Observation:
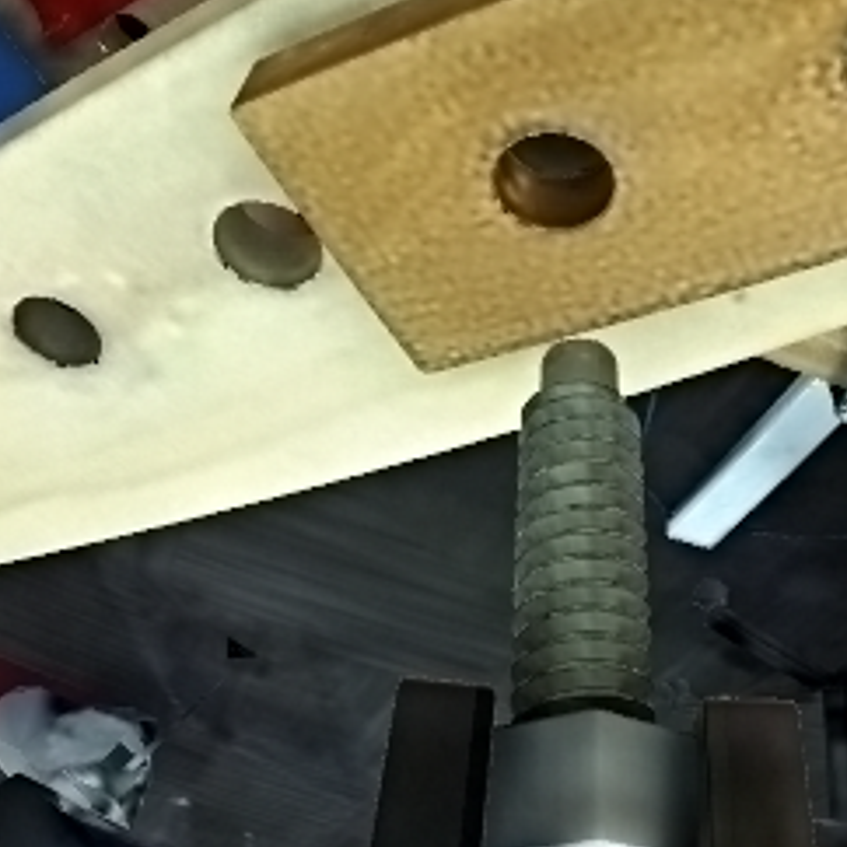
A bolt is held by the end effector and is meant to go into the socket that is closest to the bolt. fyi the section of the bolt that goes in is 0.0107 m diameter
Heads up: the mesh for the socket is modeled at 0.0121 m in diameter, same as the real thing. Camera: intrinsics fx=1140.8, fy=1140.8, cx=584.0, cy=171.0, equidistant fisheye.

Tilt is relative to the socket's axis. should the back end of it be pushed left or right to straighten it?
left
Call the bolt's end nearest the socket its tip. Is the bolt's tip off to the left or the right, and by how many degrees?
The left, 3°
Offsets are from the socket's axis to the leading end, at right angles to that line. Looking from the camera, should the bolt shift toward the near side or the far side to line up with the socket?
Near side
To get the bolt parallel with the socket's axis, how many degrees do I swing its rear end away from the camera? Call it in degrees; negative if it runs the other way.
1
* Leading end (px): (579, 361)
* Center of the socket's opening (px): (553, 184)
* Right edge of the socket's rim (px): (615, 190)
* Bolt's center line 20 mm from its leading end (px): (580, 533)
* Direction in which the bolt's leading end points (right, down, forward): [-0.01, -0.61, 0.79]
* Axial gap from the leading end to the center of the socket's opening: 14.4 mm
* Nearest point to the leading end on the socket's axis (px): (542, 284)
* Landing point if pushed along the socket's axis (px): (586, 261)
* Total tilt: 3°
